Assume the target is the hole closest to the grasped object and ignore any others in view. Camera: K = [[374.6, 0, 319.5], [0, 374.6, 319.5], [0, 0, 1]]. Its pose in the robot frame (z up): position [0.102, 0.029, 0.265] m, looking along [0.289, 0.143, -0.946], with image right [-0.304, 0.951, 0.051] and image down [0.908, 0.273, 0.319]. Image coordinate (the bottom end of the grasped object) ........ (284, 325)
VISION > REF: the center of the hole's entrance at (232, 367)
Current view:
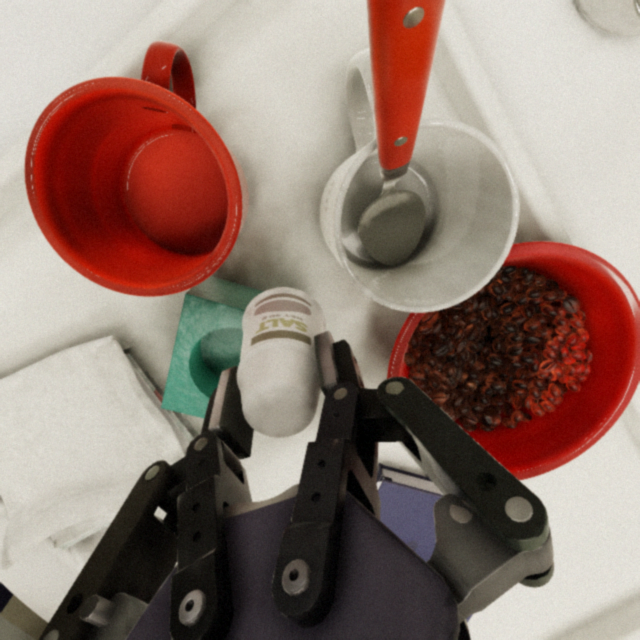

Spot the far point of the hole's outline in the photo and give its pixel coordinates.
(223, 403)
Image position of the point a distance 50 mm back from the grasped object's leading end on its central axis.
(281, 380)
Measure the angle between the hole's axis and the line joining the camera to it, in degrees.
27 deg
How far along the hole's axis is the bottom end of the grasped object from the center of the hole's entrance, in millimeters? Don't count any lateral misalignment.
11.4 mm
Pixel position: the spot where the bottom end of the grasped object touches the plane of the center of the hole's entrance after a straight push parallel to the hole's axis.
(285, 318)
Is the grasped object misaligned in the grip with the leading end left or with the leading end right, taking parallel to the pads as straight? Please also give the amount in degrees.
left, 1 deg
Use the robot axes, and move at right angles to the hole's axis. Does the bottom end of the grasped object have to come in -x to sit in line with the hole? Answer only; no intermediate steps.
no
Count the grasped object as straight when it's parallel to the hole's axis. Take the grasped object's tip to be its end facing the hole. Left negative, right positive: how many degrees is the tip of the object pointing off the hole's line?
-3°
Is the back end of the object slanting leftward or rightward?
It slants rightward.
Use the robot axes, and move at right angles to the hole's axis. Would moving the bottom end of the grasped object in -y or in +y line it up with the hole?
-y
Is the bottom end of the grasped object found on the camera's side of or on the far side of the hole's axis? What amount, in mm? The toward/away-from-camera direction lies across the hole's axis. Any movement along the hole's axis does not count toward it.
camera's side, 38.8 mm
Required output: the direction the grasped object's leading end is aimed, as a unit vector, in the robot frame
[-0.15, -0.06, -0.99]
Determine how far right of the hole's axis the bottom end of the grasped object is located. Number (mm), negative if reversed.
22.1
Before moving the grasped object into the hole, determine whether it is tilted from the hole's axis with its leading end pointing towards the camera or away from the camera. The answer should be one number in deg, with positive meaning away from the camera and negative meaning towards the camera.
-9
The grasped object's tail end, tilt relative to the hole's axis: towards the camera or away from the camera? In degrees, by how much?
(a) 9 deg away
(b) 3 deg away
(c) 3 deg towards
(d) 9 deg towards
a
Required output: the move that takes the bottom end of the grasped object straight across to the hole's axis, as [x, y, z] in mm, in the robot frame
[39.0, -21.8, 0.0]
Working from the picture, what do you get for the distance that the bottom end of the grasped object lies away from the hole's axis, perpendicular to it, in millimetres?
44.7 mm
